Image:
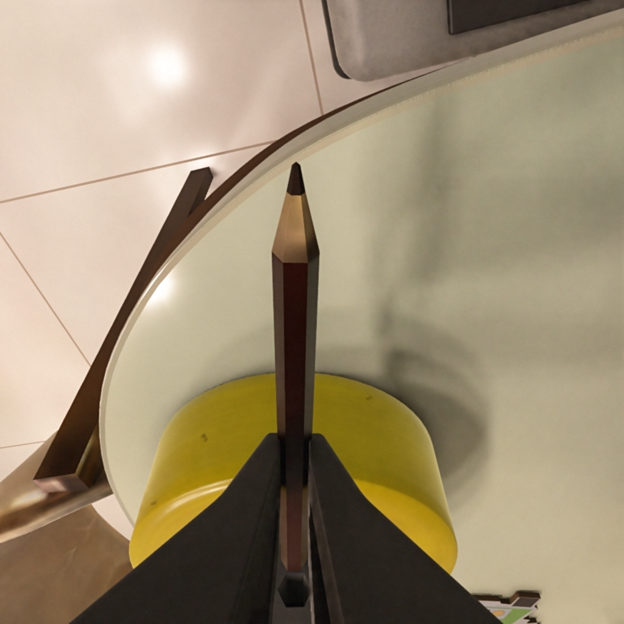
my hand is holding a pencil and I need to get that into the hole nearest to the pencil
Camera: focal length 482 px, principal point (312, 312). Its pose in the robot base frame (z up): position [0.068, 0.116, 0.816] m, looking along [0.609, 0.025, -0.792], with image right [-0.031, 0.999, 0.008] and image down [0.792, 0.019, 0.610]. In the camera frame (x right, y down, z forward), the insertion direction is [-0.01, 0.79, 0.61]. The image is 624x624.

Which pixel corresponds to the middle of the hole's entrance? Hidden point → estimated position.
(294, 589)
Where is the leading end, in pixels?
(294, 559)
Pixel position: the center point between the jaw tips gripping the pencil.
(294, 454)
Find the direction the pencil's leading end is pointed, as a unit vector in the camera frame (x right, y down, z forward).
[-0.03, 0.78, 0.62]
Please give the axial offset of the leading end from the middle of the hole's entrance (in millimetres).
32 mm
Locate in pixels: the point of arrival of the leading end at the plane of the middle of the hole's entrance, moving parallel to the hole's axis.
(295, 605)
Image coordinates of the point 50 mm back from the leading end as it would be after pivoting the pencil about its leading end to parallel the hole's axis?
(291, 455)
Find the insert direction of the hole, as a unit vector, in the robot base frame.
[1.00, 0.02, 0.00]
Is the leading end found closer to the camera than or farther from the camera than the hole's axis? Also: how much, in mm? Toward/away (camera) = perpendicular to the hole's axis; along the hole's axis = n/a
closer, 5 mm
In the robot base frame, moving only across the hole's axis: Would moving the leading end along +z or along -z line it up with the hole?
-z
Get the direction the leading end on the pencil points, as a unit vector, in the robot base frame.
[1.00, 0.01, -0.02]
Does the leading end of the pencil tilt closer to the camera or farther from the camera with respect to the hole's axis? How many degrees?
farther, 1 degree
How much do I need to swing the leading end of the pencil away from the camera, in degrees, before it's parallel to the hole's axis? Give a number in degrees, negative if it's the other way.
-1
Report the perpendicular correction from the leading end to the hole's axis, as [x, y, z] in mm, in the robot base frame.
[0.0, -0.2, -5.0]
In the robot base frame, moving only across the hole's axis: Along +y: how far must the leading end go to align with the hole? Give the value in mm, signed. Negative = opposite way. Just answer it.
0
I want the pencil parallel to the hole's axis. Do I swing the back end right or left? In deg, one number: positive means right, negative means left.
-1
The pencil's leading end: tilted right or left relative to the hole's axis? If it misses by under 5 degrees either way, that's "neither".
neither
